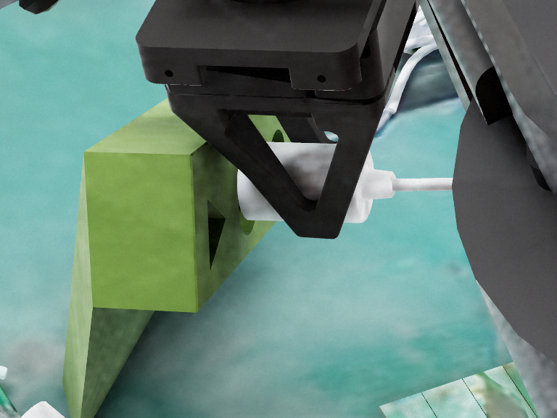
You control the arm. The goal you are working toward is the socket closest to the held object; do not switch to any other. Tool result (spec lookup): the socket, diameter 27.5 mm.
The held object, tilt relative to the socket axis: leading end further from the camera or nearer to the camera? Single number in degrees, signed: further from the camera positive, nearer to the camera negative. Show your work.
If it were straight, the held object would be seen about 76° from end-on
It's seen about 71° from end-on
Its rear end leans 76 - 71 = 5° nearer to the camera, so its leading end points further from the camera
So: 5

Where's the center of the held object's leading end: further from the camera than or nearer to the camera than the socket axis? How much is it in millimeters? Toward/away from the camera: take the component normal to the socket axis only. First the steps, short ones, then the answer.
Leading end at [249, 180], socket at [248, 195]
Gap along the axis ≈ 2.1 mm
Pushed straight in, it lands at [243, 180]
Its miss has a component of 5.0 px nearer to the camera
Scale that way ≈ 0.72 px/mm
Offset = 5.0 / 0.72 = 6.9 mm
So: 6.9 mm nearer

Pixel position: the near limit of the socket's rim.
[238, 195]

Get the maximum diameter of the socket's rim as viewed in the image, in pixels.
80

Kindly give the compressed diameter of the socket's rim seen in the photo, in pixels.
20

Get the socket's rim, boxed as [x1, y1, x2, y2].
[238, 155, 258, 235]

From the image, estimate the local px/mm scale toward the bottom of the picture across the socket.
2.9

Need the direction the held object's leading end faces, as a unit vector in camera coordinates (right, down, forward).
[-0.95, -0.03, 0.30]

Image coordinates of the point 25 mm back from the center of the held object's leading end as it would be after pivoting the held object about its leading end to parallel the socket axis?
[321, 183]
